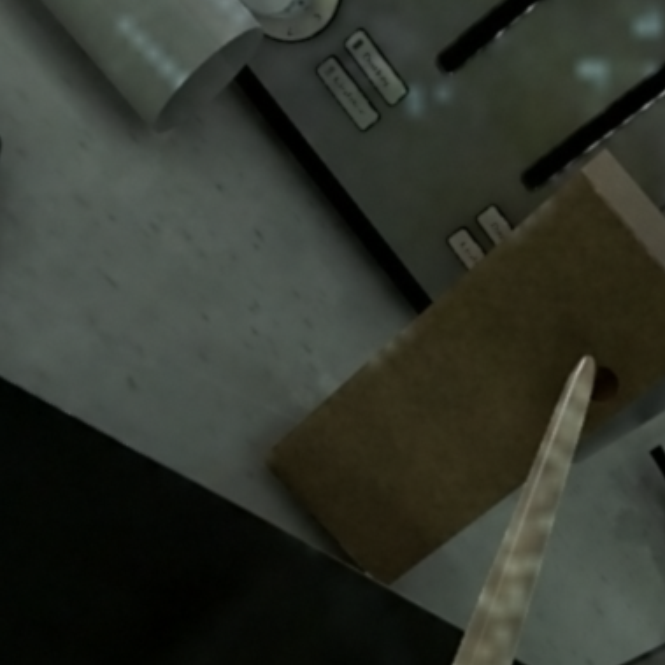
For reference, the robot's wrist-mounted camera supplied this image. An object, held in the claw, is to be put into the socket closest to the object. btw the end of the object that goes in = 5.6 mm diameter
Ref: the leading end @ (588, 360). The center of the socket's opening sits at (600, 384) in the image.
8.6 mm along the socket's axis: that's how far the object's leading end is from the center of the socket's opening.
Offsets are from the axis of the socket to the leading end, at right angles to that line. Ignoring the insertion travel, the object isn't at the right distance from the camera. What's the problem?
It's too close to the camera.
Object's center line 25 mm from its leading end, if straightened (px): (570, 401)
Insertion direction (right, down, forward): [0.20, -0.34, 0.92]
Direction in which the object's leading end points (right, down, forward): [0.17, -0.35, 0.92]
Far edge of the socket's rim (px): (593, 400)
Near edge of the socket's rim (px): (606, 367)
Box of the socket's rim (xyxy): [581, 366, 618, 401]

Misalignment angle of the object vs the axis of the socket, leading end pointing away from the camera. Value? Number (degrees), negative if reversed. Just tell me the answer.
-0.1
